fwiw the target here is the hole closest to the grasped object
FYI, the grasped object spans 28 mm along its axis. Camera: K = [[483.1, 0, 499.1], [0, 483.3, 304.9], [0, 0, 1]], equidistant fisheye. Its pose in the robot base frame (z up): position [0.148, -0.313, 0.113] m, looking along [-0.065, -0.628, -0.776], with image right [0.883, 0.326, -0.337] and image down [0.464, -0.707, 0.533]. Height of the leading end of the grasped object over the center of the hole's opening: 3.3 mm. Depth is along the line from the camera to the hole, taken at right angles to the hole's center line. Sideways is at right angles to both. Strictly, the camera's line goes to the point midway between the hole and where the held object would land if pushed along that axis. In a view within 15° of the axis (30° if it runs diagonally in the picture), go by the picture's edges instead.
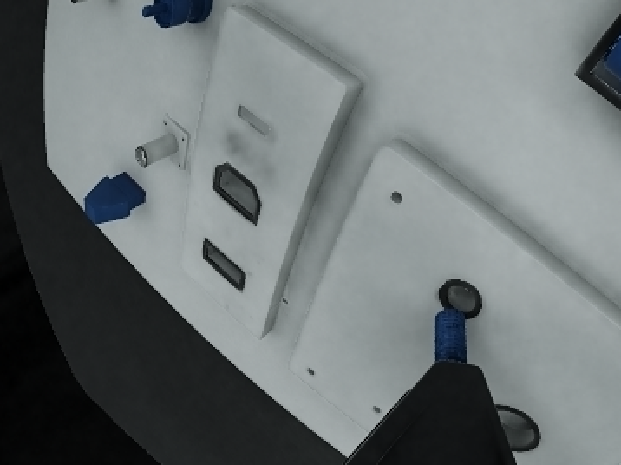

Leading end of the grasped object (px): (450, 317)
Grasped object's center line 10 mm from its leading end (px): (449, 347)
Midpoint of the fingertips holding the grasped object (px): (440, 380)
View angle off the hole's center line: 41°
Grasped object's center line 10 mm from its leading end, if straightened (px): (433, 339)
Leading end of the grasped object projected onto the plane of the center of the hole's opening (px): (455, 310)
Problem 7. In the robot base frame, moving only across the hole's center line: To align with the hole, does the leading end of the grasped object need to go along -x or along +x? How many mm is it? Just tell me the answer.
+x, 0.2 mm
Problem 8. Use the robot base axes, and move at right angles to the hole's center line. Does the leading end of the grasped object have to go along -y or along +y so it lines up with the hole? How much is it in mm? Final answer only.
+y, 4.4 mm
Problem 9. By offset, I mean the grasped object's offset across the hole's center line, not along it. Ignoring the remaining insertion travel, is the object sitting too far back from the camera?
Yes.
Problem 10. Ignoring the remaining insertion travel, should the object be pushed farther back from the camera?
No.
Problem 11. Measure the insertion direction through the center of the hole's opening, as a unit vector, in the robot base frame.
[0.00, 0.00, -1.00]
